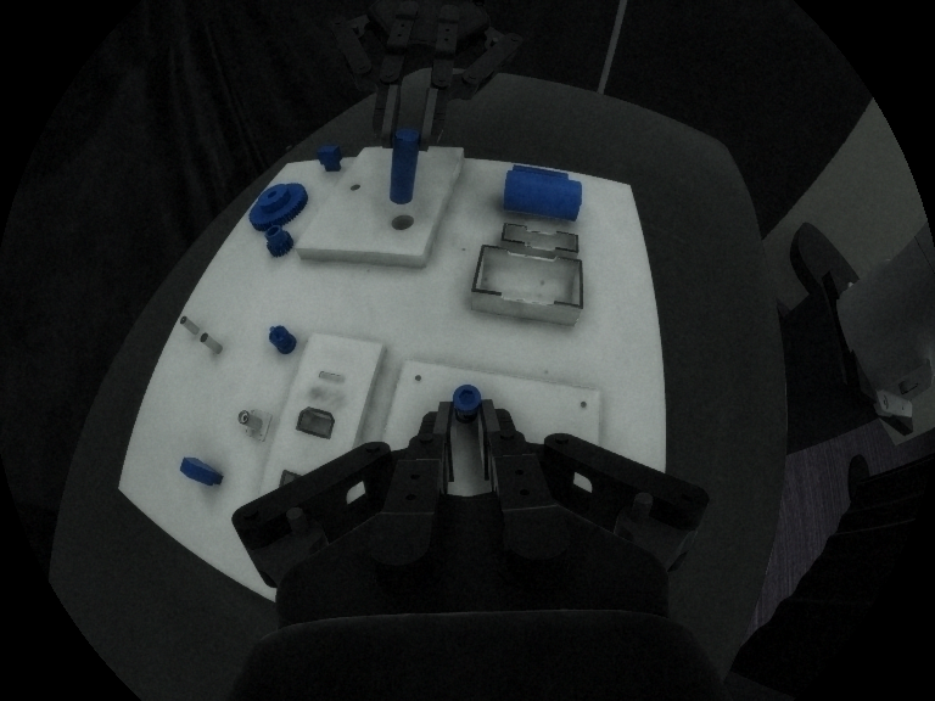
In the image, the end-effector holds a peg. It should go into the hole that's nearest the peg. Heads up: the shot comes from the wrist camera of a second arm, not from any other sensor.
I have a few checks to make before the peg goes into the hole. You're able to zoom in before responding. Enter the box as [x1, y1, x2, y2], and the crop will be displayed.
[320, 140, 480, 300]
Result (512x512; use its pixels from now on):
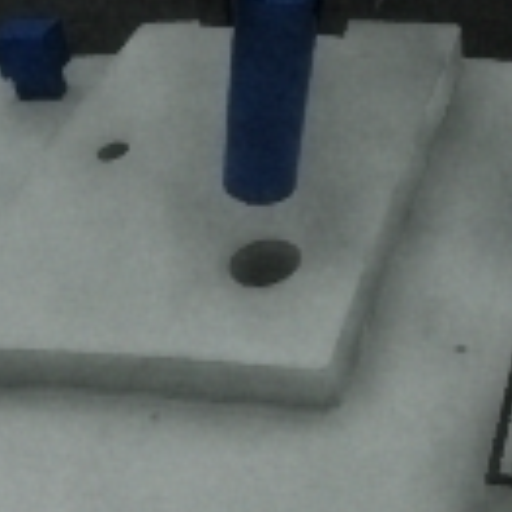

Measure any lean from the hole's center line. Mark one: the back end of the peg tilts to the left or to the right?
right

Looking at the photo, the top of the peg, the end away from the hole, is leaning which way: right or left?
right

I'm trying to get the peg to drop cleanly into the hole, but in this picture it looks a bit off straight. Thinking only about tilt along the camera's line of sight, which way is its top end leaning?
Toward the camera
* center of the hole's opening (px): (264, 261)
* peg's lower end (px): (259, 183)
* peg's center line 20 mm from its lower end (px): (266, 109)
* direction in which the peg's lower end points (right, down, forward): [-0.20, 0.43, 0.88]
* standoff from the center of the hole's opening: 23 mm
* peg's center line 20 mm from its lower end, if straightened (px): (244, 108)
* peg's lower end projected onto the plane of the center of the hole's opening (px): (275, 260)
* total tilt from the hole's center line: 13 degrees
